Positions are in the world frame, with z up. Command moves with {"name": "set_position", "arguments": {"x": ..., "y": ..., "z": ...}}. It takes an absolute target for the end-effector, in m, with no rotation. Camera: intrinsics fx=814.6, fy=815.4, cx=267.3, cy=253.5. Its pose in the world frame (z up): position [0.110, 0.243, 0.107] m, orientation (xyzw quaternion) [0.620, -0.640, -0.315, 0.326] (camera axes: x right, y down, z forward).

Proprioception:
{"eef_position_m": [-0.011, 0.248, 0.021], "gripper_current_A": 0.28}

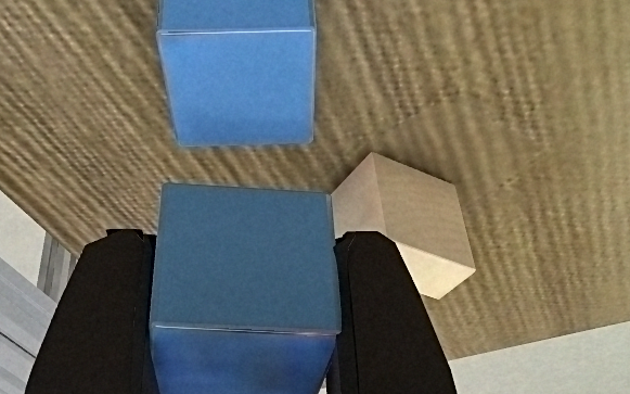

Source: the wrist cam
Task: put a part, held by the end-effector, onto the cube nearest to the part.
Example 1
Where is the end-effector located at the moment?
[-0.011, 0.248, 0.021]
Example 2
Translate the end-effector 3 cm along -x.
{"name": "set_position", "arguments": {"x": -0.041, "y": 0.248, "z": 0.021}}
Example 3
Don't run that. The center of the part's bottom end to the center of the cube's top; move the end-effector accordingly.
{"name": "set_position", "arguments": {"x": 0.000, "y": 0.247, "z": -0.006}}
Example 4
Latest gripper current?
0.28 A
